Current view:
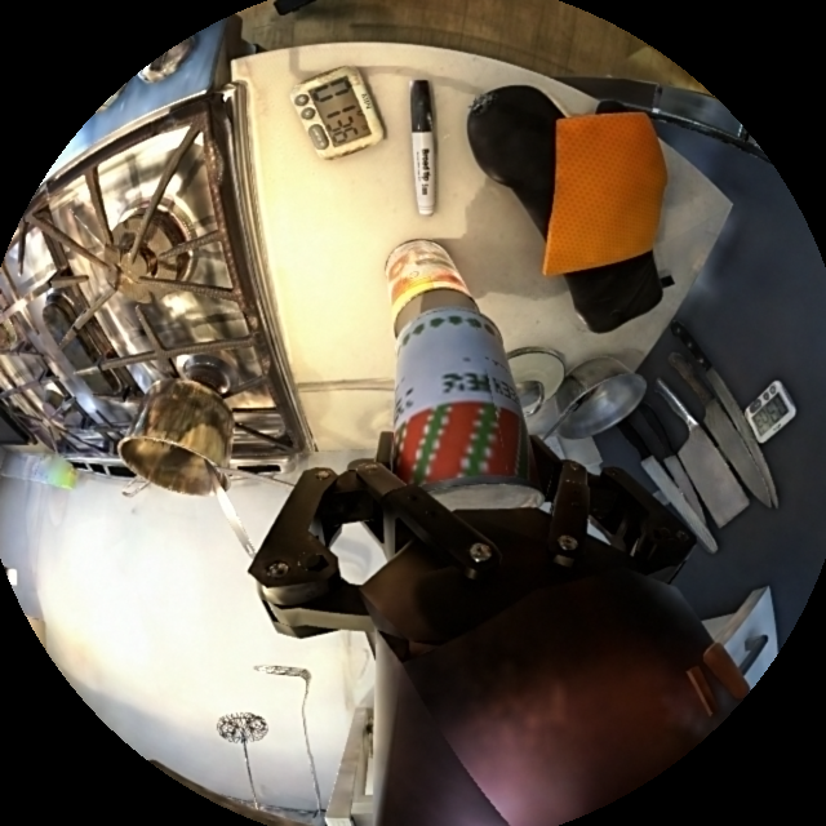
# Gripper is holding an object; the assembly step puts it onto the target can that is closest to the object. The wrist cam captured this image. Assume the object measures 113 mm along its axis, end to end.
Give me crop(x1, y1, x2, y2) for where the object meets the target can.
crop(270, 160, 700, 590)
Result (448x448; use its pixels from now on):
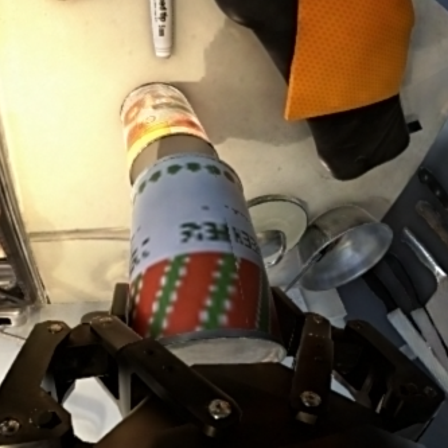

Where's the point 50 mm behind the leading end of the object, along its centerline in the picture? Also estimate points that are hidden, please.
[195, 258]

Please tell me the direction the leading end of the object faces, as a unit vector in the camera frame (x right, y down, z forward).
[0.00, -0.80, 0.60]

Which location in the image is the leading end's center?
[187, 199]

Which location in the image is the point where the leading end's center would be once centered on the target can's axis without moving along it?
[189, 215]

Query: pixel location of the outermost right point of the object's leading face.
[242, 187]

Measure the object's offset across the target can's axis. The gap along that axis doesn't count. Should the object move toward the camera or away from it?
away

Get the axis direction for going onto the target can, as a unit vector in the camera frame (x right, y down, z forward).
[-0.14, -0.80, 0.58]

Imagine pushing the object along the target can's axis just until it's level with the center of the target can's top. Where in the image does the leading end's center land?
[173, 157]

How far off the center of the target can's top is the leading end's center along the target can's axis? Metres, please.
0.049 m

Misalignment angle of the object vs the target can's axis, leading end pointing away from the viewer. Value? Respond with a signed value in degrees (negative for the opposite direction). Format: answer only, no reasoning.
3

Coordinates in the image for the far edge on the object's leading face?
[198, 234]

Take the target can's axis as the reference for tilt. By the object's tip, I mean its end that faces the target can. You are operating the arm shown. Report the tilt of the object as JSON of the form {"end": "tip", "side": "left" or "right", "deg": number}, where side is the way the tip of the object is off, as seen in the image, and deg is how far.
{"end": "tip", "side": "right", "deg": 7}

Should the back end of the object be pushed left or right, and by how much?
Right, 7°

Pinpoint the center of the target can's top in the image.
[175, 173]
